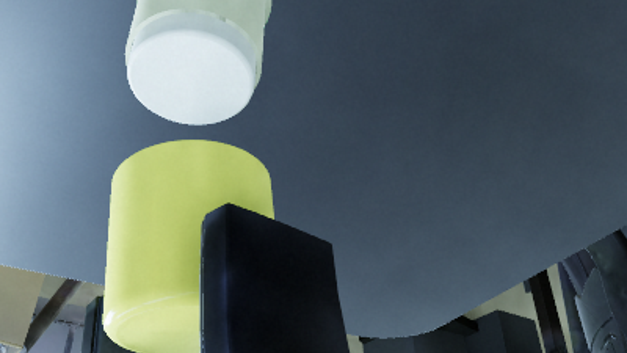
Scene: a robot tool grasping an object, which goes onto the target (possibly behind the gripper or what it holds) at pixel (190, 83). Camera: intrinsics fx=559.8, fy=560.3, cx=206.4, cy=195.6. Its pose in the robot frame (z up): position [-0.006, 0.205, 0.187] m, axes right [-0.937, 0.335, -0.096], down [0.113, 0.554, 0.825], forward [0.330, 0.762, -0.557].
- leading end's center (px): (191, 188)
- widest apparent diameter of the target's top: 130 px
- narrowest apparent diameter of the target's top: 93 px
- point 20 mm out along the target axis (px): (177, 166)
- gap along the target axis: 15.7 mm
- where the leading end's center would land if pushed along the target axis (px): (199, 127)
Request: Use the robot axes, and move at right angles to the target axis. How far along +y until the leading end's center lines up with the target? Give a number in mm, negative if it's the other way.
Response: -12.4
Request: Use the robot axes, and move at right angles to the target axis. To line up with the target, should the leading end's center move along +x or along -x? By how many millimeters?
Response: 2.6 mm -x
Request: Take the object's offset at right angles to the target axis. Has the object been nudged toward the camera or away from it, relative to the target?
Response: Away from it
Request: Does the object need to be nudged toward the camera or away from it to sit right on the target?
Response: Toward it
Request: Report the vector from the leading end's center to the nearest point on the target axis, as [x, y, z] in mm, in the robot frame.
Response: [-2.6, -12.4, 0.0]
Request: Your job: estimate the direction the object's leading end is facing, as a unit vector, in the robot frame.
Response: [0.11, -0.06, -0.99]
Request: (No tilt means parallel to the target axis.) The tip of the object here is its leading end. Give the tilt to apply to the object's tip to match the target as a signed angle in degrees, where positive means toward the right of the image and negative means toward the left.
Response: +7°
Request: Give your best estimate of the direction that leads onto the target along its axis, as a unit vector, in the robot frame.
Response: [0.00, 0.00, -1.00]
